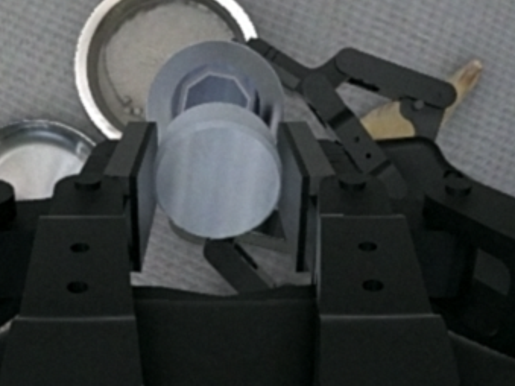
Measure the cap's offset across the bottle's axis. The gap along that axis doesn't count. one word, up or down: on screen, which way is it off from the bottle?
down

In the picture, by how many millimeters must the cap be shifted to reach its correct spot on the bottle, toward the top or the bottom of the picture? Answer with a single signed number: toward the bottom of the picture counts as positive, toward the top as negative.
-15 mm

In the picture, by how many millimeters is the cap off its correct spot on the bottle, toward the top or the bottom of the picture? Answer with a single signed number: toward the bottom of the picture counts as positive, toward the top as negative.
+15 mm

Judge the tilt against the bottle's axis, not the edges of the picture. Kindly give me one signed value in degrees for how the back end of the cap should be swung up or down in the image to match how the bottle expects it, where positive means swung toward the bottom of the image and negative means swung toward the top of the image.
-18°

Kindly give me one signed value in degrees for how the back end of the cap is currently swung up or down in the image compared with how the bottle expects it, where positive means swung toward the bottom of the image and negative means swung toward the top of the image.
+18°

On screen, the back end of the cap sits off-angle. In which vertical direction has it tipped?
Down
